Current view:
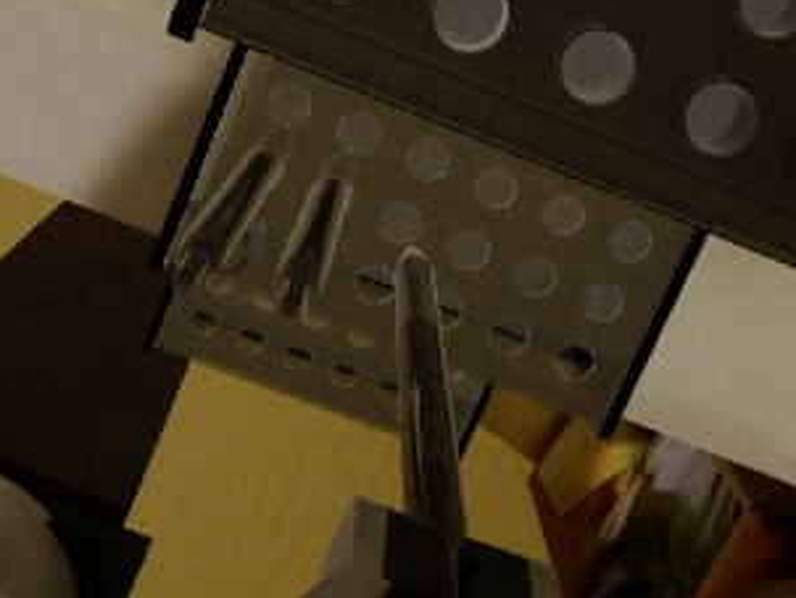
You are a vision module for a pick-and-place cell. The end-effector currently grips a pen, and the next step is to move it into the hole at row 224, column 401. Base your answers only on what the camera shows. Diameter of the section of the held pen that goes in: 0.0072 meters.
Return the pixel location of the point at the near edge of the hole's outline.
(399, 204)
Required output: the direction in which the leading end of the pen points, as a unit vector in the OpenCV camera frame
[-0.04, -0.22, 0.97]
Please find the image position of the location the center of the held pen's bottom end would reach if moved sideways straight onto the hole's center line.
(401, 225)
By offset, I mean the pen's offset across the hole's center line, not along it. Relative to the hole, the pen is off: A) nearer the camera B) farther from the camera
B
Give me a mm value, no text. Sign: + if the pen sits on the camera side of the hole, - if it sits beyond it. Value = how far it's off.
-8.0
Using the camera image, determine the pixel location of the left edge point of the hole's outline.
(381, 226)
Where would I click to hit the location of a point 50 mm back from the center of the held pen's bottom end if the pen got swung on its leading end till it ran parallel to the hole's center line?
(421, 317)
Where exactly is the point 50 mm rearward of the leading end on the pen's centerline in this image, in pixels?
(418, 330)
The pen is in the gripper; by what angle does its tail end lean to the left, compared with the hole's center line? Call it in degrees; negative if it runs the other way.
1.0
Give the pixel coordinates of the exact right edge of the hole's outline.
(421, 221)
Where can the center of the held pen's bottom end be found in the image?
(412, 251)
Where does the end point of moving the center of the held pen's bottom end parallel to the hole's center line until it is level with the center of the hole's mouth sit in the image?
(411, 250)
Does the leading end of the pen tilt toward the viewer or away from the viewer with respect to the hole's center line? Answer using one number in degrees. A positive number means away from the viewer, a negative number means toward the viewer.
-3.7
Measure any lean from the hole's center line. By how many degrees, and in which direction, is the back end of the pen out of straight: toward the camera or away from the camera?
3.7°, away from the camera
